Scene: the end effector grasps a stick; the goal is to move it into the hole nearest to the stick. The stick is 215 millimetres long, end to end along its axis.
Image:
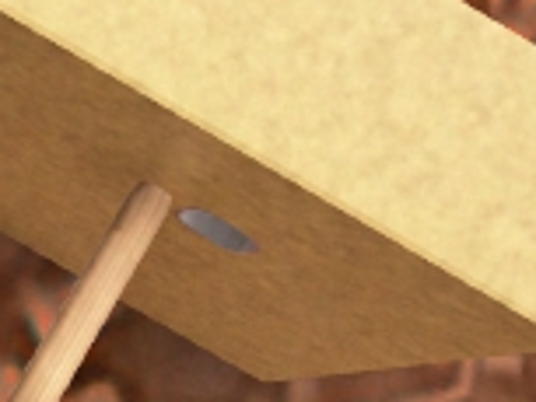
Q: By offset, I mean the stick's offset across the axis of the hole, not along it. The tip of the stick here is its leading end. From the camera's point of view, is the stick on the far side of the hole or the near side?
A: The near side

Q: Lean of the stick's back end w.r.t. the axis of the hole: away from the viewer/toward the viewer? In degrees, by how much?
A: toward, 4 degrees

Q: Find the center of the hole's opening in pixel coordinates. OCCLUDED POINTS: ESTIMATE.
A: [216, 231]

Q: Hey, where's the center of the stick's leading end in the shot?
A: [154, 191]

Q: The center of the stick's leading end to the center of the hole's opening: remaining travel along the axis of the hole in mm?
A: 0.9 mm

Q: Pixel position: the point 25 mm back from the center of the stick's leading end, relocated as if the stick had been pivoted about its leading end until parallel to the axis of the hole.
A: [51, 372]

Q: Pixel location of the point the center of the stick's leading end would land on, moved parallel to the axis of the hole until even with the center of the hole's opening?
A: [158, 184]
